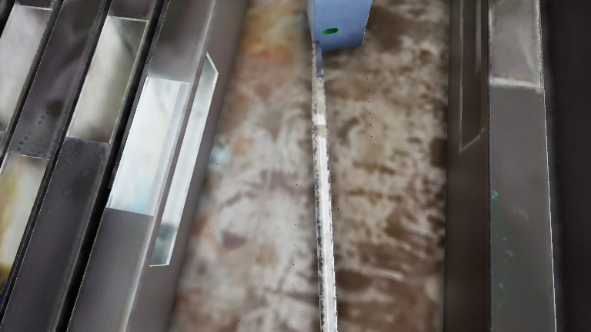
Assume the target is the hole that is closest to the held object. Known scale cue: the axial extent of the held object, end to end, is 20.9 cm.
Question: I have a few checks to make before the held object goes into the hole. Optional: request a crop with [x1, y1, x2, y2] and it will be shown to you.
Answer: [260, 0, 360, 100]
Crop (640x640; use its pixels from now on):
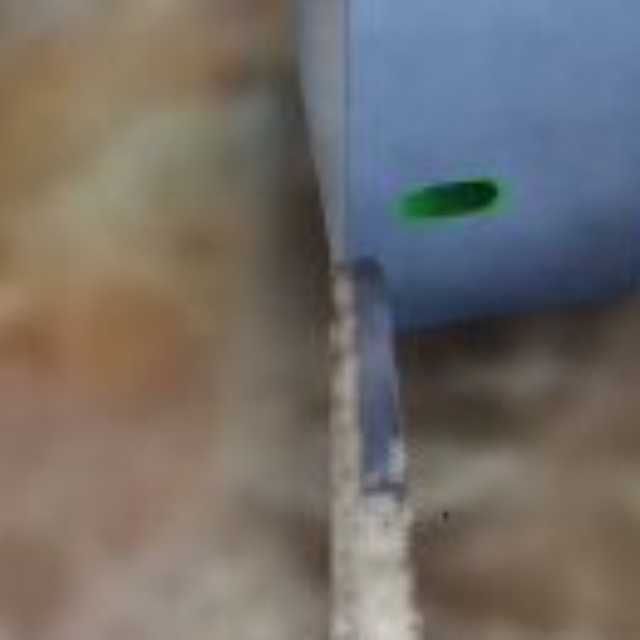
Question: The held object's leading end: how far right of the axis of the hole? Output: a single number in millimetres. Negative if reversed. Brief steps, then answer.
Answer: Leading end at [359, 260], hole at [451, 200]
Gap along the axis ≈ 2.3 mm
Pushed straight in, it lands at [354, 232]
Its miss has a component of 101.5 px left
Scale that way ≈ 14.45 px/mm
Offset = 101.5 / 14.45 = 7.0 mm
Answer: -7.0
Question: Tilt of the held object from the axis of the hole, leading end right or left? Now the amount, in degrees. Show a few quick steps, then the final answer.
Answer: Leading end at [359, 260]
20 mm back along its center line: [370, 505]
If it were straight, that would be at [403, 516]
The difference has a component of 29.6 px left
At about 14.89 px/mm, that's 29.6 / 14.89 = 2.0 mm
Its back end leans asin(2.0 / 20) = 6° that way, so its leading end points right
Answer: Right, 6 deg
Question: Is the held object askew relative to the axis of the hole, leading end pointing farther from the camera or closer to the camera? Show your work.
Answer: Leading end at [359, 260]
20 mm back along its center line: [370, 505]
If it were straight, that would be at [403, 516]
The difference has a component of 14.5 px closer to the camera
At about 7.04 px/mm, that's 14.5 / 7.04 = 2.1 mm
Its back end leans asin(2.1 / 20) = 6° that way, so its leading end points farther from the camera
Answer: Farther
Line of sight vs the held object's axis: 51 deg
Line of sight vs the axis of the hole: 56 deg
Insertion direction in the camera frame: [-0.13, -0.96, 0.26]
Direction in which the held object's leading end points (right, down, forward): [-0.02, -0.94, 0.34]
